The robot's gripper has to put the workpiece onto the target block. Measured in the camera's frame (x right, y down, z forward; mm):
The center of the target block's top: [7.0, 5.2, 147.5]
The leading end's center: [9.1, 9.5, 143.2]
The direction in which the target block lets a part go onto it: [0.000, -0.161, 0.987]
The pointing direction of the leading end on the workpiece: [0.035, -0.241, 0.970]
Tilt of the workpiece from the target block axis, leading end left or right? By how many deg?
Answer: right, 2 deg
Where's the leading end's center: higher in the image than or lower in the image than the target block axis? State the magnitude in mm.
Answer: lower, 4 mm
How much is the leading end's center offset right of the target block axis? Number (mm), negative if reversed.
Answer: 2
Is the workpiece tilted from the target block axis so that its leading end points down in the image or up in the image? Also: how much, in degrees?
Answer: up, 5 deg
